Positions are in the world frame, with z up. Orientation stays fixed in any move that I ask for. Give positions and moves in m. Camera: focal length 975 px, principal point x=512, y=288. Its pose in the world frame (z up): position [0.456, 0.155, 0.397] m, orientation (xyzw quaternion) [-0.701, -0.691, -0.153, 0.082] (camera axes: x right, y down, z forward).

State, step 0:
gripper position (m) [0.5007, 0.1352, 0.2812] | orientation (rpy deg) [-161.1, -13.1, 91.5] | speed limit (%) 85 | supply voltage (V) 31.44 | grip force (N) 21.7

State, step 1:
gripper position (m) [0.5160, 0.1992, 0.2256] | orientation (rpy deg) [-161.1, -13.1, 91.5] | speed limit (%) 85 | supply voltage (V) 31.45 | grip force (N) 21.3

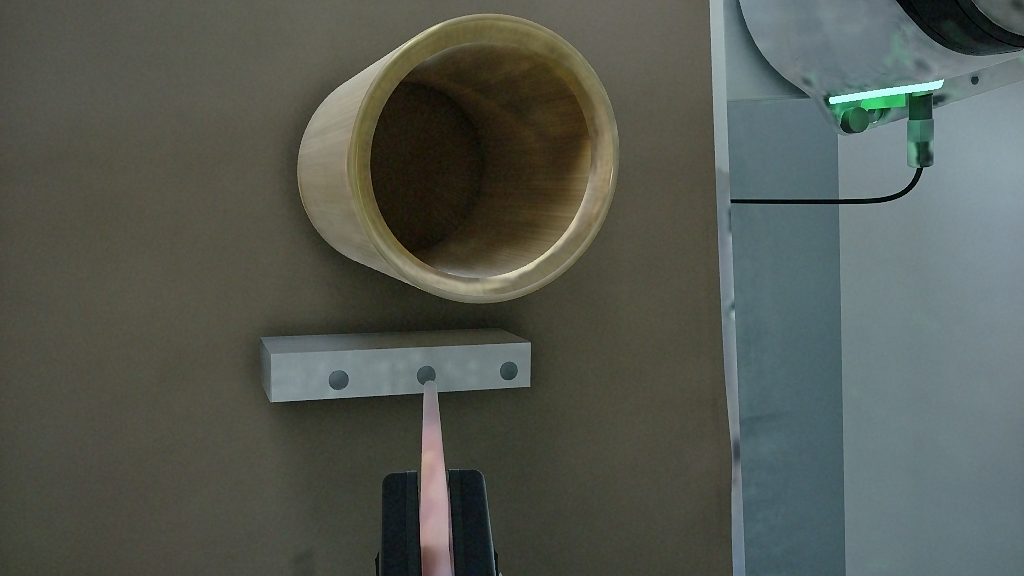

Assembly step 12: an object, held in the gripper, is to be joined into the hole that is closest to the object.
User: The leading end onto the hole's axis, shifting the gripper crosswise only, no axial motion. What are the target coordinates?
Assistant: [0.5125, 0.1984, 0.2256]

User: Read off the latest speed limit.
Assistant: 85%

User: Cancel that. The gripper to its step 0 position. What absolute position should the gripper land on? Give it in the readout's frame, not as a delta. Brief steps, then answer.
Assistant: Now at [0.5160, 0.1992, 0.2256]
Move by [-0.0153, -0.0640, 0.0556]
x: 0.5160 - 0.0153 = 0.5007
y: 0.1992 - 0.0640 = 0.1352
z: 0.2256 + 0.0556 = 0.2812
Final answer: [0.5007, 0.1352, 0.2812]

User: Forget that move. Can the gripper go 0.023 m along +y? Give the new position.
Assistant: [0.5160, 0.2222, 0.2256]
